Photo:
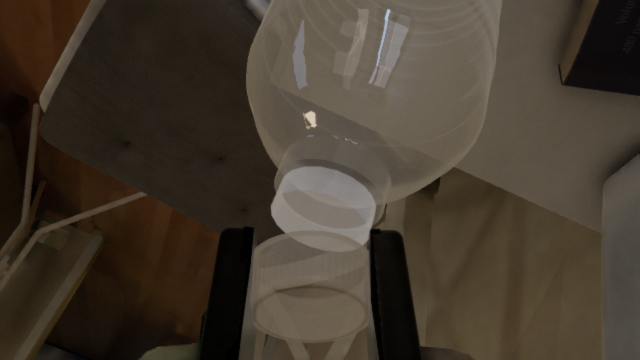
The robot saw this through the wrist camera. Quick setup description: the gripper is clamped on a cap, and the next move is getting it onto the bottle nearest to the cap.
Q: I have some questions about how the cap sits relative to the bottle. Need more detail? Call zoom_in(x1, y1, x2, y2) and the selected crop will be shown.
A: zoom_in(200, 110, 410, 320)
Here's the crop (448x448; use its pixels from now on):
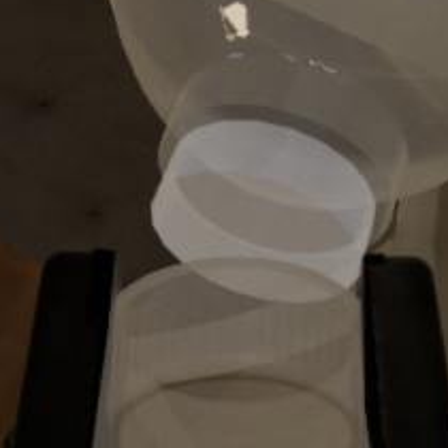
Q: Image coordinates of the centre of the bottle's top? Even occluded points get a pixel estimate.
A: (254, 242)
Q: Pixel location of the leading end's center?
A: (236, 337)
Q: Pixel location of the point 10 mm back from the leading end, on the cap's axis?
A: (235, 426)
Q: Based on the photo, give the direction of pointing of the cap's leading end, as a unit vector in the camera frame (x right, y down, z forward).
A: [0.00, -0.74, 0.67]
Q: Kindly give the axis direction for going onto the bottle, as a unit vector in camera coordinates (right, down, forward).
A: [0.28, -0.75, 0.60]
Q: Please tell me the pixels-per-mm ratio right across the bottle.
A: 10.1
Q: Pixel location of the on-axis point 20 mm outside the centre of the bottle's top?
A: (191, 422)
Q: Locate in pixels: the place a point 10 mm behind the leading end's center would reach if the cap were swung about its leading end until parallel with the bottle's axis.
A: (207, 425)
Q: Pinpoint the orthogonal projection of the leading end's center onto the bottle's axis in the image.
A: (236, 294)
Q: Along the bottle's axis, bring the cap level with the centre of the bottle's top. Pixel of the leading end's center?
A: (253, 287)
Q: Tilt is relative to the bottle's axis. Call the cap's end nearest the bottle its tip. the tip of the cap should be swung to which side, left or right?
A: right
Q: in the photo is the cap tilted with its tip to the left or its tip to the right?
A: left
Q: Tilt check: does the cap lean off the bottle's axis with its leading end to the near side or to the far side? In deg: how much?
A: 7 degrees to the far side
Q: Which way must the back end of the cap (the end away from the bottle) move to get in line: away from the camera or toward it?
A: Away from the camera
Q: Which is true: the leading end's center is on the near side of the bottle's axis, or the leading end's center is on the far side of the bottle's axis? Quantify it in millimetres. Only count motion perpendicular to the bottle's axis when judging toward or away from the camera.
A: 8 mm to the far side
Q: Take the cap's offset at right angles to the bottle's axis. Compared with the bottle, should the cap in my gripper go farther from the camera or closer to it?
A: It should go closer to the camera.
